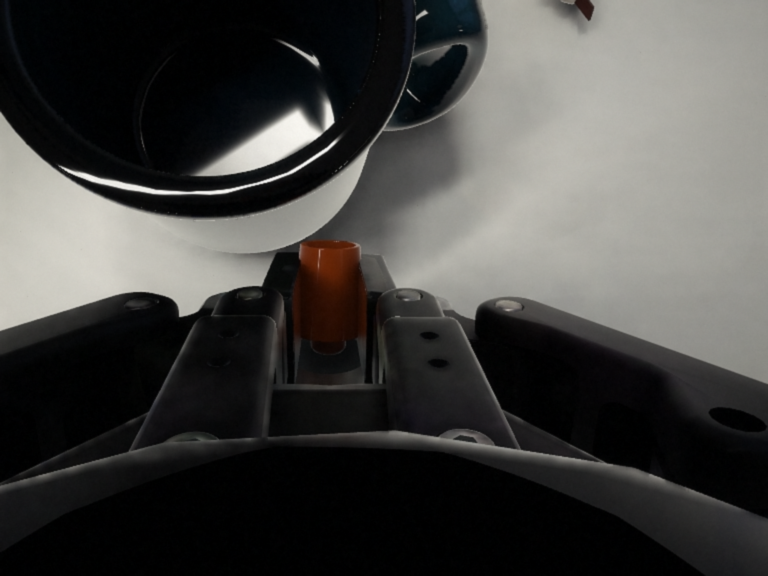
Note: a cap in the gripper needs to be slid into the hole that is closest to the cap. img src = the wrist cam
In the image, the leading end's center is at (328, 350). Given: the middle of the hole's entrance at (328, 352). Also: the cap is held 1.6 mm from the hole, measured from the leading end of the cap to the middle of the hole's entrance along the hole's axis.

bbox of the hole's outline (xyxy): [287, 333, 367, 374]
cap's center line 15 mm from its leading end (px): (329, 295)
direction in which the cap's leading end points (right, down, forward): [-0.04, 0.97, 0.22]
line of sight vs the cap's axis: 71°
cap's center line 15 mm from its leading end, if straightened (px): (329, 299)
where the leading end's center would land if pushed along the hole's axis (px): (327, 355)
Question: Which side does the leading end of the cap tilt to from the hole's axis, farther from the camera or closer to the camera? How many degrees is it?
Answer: 10° closer
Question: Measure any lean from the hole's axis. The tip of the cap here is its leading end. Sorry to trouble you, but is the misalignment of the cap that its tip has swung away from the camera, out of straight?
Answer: No
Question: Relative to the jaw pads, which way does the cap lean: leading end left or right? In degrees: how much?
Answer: 1° left
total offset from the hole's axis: 2 mm
